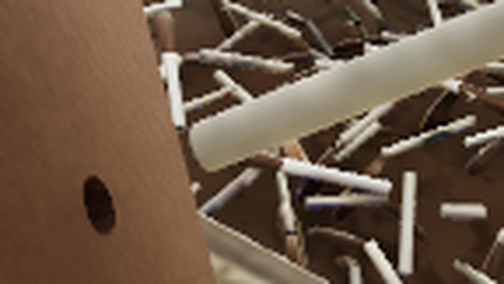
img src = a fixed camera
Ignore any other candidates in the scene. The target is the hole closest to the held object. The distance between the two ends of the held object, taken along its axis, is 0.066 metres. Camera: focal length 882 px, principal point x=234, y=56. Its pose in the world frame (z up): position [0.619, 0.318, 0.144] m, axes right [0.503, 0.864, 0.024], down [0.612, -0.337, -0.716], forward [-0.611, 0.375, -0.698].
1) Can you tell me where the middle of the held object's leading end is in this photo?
x=201, y=148
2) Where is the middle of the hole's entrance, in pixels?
x=99, y=205
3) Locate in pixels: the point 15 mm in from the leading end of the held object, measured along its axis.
x=350, y=89
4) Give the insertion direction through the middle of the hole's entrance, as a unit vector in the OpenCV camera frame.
[-0.90, 0.35, 0.26]
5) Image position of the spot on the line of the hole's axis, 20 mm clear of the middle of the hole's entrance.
x=287, y=138
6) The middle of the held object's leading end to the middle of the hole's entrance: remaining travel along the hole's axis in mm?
12.3 mm
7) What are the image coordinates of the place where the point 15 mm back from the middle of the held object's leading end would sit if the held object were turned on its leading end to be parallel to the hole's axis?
x=353, y=93
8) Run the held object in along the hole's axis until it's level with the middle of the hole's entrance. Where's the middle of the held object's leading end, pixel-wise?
x=86, y=189
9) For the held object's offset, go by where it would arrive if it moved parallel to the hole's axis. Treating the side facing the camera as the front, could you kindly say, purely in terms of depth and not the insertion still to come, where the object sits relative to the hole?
In front of it
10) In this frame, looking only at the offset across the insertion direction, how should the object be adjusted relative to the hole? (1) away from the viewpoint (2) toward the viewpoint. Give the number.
1
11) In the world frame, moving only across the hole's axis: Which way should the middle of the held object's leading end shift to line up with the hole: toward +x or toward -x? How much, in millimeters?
+x, 0.8 mm
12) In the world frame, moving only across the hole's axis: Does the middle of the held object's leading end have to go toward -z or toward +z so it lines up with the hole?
-z
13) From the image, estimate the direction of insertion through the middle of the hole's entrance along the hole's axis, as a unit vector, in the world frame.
[-0.40, -0.80, -0.45]
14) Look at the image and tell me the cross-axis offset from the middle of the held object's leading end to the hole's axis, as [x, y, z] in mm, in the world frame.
[0.8, 0.8, -2.1]
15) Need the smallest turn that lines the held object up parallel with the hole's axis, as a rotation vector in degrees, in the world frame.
[-2, 1, 0]
